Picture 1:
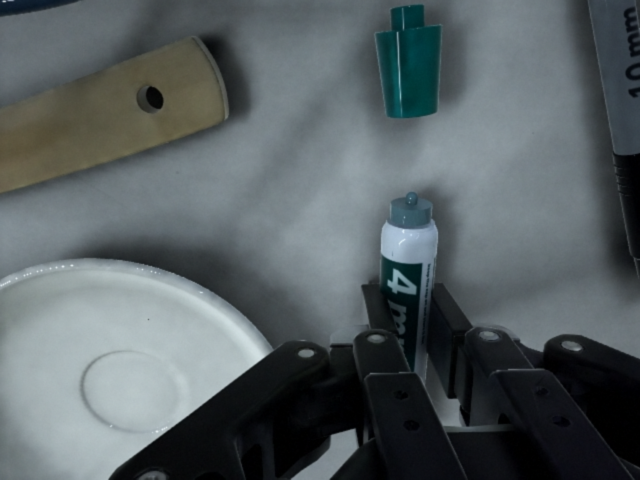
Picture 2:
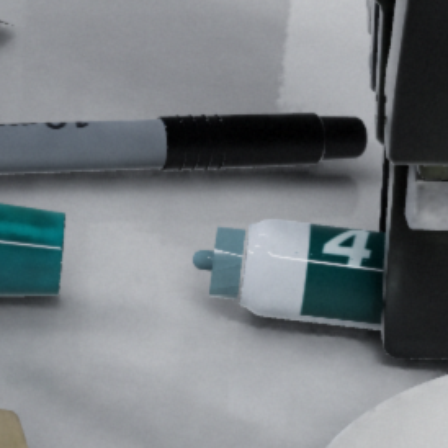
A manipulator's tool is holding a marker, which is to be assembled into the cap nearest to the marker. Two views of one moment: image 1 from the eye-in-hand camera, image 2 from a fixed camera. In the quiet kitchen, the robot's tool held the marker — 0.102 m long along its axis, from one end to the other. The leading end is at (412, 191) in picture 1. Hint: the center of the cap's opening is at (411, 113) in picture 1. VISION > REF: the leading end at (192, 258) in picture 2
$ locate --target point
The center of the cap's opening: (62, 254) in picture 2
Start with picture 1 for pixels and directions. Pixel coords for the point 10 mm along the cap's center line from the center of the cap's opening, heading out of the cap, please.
(413, 147)

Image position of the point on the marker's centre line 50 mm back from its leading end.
(403, 332)

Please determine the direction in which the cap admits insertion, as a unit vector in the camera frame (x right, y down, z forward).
[-0.12, -0.92, -0.38]

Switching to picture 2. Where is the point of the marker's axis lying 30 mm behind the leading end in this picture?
(359, 278)

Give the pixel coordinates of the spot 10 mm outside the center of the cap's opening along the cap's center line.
(118, 258)

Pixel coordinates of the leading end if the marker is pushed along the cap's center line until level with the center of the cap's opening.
(62, 249)

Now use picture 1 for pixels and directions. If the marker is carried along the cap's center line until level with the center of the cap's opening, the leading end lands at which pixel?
(408, 114)

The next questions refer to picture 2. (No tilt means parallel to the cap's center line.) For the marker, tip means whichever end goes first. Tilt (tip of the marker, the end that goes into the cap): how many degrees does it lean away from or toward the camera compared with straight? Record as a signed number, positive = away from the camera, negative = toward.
5°

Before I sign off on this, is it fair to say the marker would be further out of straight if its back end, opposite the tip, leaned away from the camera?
No

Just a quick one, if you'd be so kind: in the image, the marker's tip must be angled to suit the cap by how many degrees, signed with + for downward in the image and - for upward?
+3°

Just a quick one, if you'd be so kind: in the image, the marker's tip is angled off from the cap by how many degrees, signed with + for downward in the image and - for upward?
-3°

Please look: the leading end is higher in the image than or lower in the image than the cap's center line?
higher

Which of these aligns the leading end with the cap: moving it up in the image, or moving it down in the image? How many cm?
down, 0.1 cm

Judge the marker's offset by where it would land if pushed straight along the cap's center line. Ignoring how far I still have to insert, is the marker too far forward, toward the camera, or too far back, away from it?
It's too far forward.
